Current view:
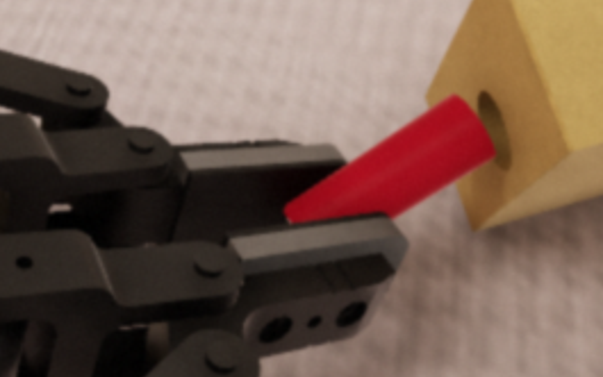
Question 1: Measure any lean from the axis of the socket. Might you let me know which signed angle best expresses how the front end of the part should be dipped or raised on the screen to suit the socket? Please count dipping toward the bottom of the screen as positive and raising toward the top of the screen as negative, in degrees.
+17°
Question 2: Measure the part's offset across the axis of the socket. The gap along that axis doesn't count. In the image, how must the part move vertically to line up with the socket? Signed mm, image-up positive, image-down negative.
-2 mm
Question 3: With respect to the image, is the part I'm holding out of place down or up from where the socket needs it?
up
